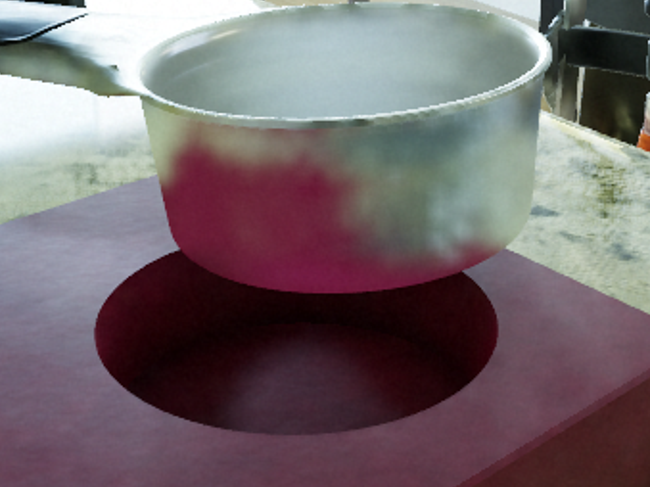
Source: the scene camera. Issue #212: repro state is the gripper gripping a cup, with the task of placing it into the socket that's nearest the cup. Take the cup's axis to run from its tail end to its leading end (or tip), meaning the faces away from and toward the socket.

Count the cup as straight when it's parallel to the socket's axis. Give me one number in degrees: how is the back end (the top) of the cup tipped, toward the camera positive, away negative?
-3°
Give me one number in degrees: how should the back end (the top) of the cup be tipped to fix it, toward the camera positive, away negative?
+3°
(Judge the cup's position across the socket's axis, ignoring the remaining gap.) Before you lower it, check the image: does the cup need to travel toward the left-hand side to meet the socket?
Yes
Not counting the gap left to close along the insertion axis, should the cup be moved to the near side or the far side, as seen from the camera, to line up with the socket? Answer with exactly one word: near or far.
near
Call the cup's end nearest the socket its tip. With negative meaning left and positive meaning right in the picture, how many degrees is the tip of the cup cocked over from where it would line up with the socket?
4°
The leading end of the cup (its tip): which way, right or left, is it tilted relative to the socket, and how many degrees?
Right, 4°
